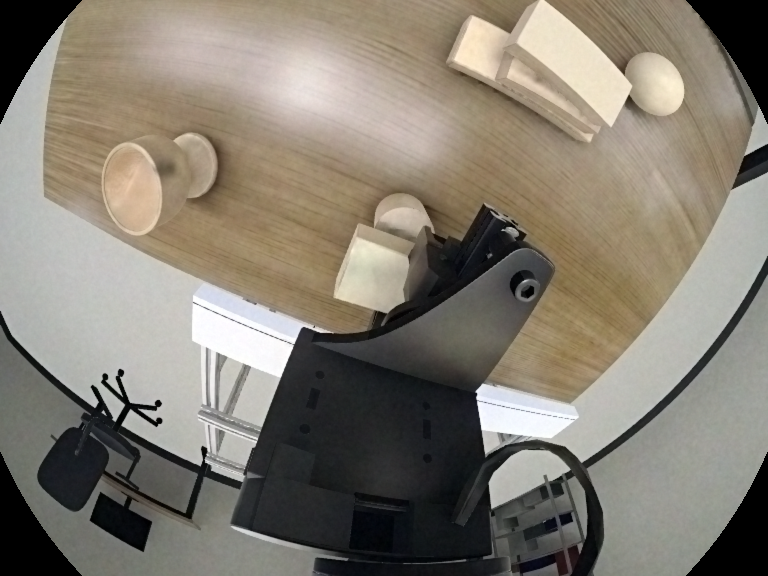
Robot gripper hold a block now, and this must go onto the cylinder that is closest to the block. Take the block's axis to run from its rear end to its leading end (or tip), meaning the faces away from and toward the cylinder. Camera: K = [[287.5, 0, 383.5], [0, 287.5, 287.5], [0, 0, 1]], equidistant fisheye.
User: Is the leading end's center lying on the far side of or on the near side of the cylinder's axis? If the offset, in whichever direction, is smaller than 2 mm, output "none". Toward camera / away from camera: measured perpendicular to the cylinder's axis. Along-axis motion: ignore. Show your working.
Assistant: Leading end at (410, 273), cylinder at (404, 236)
Gap along the axis ≈ 14.2 mm
Pushed straight on, it lands at (407, 259)
Its miss has a component of 23.2 px to the far side
Scale that way ≈ 1.85 px/mm
Offset = 23.2 / 1.85 = 12.5 mm
Answer: Far side
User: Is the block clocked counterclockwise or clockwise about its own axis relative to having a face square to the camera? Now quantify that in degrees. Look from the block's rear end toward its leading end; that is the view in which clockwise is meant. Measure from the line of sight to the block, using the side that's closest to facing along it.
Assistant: 34 degrees clockwise
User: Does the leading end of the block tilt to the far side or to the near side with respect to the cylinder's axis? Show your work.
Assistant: Leading end at (410, 273)
10 mm back along its center line: (412, 286)
If it were straight, that would be at (412, 285)
The difference has a component of 1.3 px to the far side
At about 1.97 px/mm, that's 1.3 / 1.97 = 0.7 mm
Its rear end leans asin(0.7 / 10) = 4° that way, so its leading end points to the near side
Answer: Near side
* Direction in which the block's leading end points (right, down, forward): [-0.02, -0.59, 0.81]
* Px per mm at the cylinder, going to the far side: 1.9
